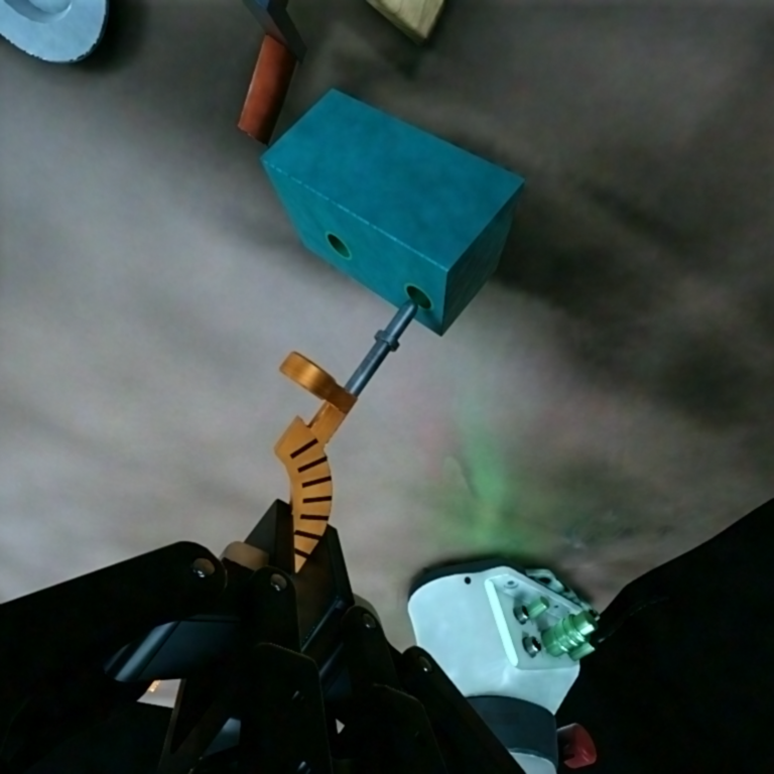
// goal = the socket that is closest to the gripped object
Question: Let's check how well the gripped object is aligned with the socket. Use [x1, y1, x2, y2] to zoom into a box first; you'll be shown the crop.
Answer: [350, 240, 470, 360]
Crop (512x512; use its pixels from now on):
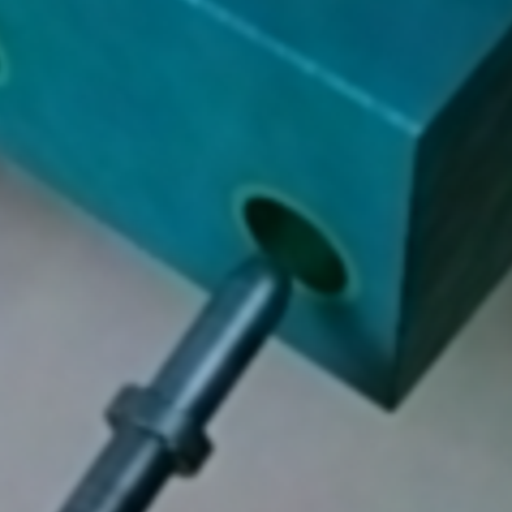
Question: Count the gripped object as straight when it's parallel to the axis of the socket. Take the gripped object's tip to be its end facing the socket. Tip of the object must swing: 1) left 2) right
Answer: 2
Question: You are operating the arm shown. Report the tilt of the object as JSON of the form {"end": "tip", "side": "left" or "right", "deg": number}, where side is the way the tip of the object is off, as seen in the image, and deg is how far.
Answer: {"end": "tip", "side": "left", "deg": 5}
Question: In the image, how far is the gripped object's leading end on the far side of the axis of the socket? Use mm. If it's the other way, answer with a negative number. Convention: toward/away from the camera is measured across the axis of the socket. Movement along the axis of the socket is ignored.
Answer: 0.1
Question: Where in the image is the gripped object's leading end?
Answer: (272, 270)
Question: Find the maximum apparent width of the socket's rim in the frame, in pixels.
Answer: 132 px
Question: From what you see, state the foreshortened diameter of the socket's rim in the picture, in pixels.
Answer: 55 px
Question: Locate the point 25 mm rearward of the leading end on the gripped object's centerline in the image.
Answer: (131, 470)
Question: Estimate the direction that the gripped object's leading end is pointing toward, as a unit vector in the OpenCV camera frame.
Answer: [0.56, -0.81, 0.14]
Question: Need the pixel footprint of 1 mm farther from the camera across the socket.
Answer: 4.2
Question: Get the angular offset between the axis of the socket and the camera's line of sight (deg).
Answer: 66°
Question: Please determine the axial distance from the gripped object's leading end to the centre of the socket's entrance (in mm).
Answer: 3.4 mm
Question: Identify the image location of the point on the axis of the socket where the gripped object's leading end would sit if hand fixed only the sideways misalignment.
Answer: (273, 270)
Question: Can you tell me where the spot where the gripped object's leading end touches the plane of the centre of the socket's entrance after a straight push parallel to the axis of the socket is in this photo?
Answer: (293, 245)
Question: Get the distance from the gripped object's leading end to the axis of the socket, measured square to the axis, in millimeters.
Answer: 0.1 mm
